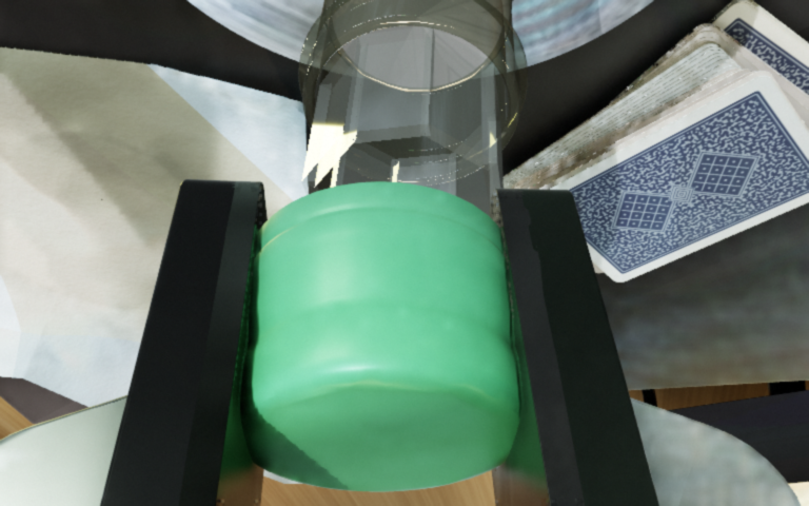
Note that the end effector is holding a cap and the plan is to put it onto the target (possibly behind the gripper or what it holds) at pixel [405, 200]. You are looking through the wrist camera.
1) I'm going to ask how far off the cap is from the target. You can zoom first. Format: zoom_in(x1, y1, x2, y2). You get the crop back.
zoom_in(130, 16, 620, 506)
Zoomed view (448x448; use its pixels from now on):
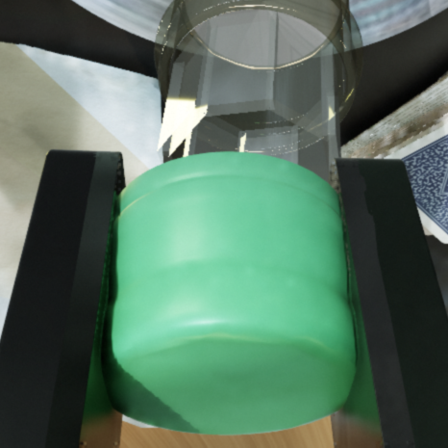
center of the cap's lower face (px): (229, 227)
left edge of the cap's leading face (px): (110, 225)
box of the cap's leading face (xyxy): [110, 149, 347, 287]
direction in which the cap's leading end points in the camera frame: [-0.02, -0.81, 0.59]
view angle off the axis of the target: 47°
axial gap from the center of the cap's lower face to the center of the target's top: 5.4 mm
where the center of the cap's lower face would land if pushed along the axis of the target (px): (232, 189)
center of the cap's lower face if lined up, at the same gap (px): (248, 207)
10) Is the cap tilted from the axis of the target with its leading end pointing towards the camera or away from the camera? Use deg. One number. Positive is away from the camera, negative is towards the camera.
-3
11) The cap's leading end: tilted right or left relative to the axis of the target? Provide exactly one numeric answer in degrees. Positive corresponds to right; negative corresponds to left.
-4
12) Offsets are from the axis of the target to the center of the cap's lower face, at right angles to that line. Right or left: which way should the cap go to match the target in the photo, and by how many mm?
Right, 1.9 mm
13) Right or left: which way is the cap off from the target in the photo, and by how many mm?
Left, 1.9 mm
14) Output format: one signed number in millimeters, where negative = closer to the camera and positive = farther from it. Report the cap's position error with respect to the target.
3.5
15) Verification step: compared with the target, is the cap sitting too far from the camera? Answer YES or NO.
YES
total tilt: 5°
